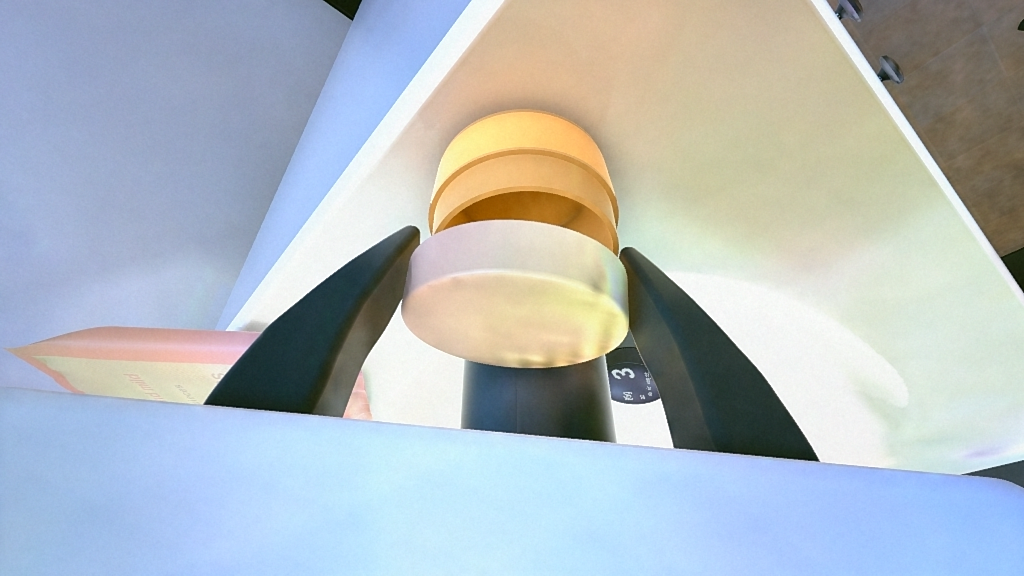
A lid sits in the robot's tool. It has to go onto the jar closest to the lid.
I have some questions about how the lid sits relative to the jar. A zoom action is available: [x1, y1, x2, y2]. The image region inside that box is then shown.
[370, 70, 700, 400]
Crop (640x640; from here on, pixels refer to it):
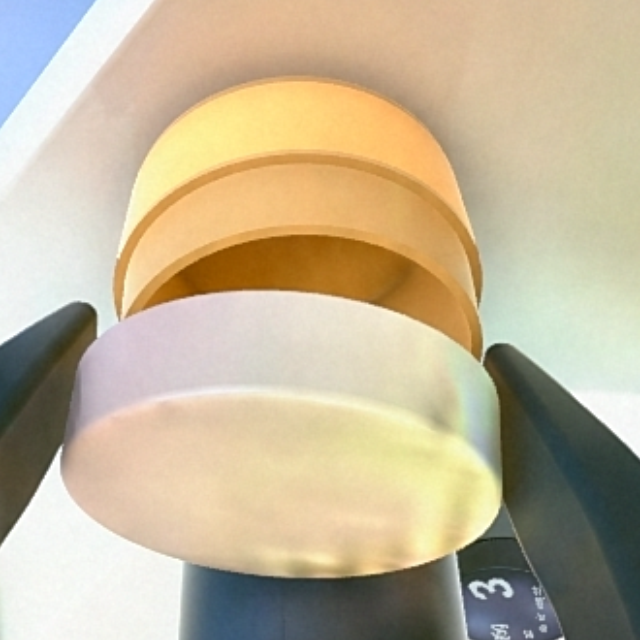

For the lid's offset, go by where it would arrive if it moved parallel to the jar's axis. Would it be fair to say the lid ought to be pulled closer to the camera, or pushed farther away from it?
pushed

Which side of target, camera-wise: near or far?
Near.

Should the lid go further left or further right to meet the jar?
right

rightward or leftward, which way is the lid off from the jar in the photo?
leftward

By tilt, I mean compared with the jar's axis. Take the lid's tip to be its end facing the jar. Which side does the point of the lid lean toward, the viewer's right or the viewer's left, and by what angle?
The viewer's right, 5.1°

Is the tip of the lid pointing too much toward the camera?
Yes

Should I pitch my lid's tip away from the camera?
Yes.

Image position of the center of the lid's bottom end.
(285, 412)

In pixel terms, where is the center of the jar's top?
(300, 364)

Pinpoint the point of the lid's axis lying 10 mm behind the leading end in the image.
(281, 464)

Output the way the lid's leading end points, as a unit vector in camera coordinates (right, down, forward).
[0.07, -0.88, 0.47]

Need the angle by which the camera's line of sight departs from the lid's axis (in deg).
61.2

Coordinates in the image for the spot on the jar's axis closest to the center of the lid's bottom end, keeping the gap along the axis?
(301, 415)

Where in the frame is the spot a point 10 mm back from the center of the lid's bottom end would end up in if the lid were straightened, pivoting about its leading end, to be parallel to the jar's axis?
(286, 459)

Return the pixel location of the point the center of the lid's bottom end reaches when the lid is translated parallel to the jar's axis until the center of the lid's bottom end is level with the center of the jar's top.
(284, 362)
